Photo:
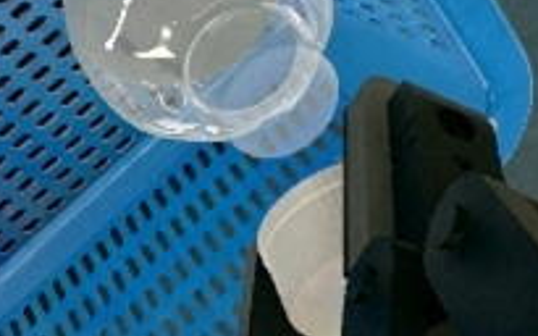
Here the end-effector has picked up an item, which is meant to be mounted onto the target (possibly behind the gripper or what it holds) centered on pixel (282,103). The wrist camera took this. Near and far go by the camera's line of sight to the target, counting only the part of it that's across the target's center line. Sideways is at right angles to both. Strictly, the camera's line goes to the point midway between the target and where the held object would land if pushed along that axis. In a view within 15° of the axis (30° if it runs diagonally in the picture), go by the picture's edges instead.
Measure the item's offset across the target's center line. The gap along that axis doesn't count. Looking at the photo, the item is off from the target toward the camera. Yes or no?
Yes
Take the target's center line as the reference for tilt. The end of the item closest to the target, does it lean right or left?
It leans right.
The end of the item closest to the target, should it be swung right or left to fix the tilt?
It should be swung left.
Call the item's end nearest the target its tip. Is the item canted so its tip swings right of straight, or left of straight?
Right
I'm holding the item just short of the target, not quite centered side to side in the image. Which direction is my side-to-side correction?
Rightward.
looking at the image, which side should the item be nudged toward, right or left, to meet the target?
right
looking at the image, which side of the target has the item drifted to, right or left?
left
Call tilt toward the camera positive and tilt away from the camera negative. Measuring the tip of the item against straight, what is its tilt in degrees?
+13.4°
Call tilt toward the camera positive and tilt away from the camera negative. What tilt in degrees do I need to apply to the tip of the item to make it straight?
-13.4°
